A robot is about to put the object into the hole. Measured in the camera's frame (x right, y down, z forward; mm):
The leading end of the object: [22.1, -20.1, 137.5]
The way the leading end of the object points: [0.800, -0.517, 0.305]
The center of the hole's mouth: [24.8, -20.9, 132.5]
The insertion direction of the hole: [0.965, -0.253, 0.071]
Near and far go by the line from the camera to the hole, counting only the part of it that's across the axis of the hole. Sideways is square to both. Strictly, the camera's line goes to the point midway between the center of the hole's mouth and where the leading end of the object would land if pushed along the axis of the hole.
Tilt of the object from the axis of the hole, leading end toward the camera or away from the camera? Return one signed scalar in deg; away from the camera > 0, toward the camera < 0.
16
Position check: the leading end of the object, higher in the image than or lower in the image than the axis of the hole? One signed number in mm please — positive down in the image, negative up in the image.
0.6
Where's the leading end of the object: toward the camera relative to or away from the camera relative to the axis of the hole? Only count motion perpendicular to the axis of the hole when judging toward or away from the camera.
away
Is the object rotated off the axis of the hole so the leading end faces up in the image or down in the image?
up
